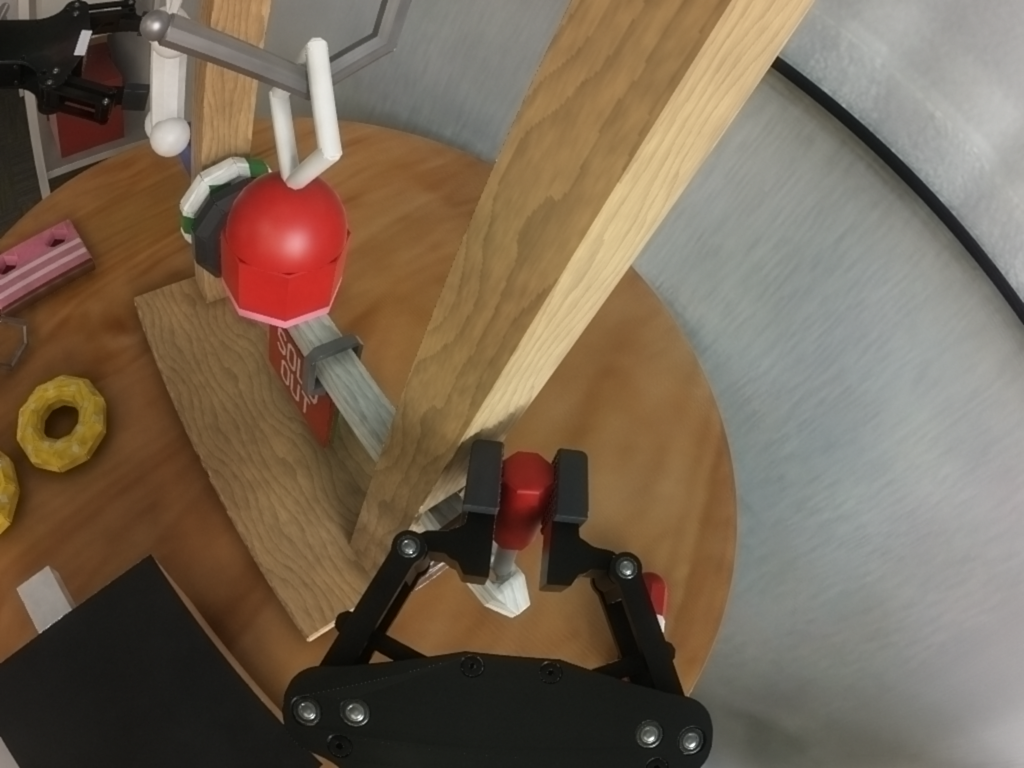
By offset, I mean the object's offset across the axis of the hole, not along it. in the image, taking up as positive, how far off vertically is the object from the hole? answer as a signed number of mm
-1 mm
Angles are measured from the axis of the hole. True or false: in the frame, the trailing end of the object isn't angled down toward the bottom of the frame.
True
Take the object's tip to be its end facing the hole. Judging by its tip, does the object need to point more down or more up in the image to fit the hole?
up
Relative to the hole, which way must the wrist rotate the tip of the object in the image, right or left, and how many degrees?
Left, 13 degrees
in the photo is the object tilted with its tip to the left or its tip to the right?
right
